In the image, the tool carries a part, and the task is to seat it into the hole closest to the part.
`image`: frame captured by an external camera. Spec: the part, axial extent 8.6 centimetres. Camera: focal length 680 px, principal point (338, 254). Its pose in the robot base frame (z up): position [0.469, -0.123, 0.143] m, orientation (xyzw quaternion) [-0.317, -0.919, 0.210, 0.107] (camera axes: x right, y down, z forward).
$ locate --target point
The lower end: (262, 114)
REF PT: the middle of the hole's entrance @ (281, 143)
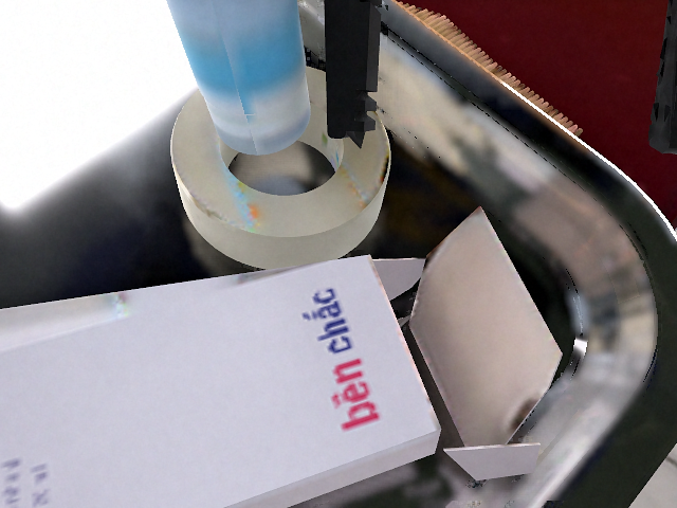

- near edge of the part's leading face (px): (264, 155)
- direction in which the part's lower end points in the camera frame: [0.05, 0.41, 0.91]
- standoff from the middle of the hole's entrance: 2.9 mm
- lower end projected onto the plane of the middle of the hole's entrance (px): (262, 122)
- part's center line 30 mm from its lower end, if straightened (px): (256, 9)

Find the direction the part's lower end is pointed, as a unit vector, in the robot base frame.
[-0.12, 0.03, -0.99]

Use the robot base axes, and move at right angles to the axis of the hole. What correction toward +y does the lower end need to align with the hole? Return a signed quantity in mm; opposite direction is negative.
+7.1

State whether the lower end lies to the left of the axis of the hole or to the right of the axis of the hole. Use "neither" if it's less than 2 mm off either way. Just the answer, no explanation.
left

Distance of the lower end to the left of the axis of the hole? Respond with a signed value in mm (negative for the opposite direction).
+4.0

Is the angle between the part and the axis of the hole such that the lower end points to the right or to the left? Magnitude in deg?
right, 6.6 deg

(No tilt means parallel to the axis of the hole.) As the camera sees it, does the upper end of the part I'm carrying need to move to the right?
Yes

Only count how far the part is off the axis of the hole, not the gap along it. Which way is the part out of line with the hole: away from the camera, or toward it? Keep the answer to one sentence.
It is out of line away from the camera.

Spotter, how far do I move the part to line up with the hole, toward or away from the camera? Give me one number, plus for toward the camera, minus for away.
+5.8 mm

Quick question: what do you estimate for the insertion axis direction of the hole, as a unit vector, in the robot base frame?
[0.00, 0.00, -1.00]

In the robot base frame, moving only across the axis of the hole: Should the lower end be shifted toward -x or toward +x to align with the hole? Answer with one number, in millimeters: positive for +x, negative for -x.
0.0

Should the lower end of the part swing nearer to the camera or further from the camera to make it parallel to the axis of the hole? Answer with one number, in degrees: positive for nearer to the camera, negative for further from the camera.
+2.4
